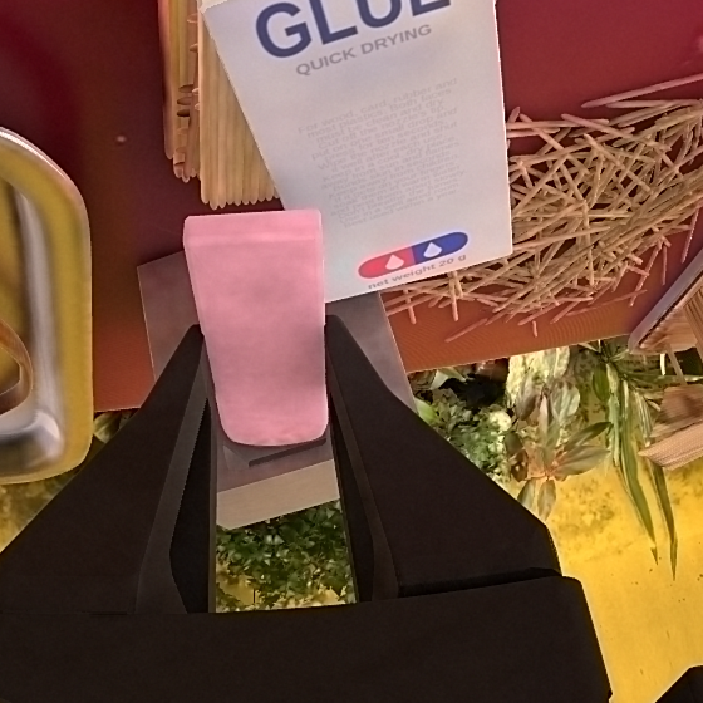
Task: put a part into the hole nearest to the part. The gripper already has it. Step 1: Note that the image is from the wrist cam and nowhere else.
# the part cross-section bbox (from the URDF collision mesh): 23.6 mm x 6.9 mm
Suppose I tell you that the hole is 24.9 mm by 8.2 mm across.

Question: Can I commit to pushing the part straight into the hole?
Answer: Not yet. Tilt the part's rear end 10° left and 17° toward the bottom of the picture, pivoting on its leading end. Roll it 9° counterclockwise, as seen from its rear end. Shift the part 2 mm left and 1 mm toward the bottom of the picture. Then push it straight in.

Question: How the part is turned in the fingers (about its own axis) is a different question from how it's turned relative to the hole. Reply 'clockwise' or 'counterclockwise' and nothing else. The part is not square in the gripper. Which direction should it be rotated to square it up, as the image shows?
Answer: counterclockwise
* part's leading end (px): [277, 435]
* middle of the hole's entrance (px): [274, 442]
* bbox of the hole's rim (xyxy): [221, 411, 328, 473]
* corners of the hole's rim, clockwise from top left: [221, 441], [319, 411], [328, 443], [228, 473]
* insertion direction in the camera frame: [0.24, 0.49, 0.84]
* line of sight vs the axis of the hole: 21°
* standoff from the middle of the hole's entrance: 4 mm
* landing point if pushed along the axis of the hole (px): [281, 439]
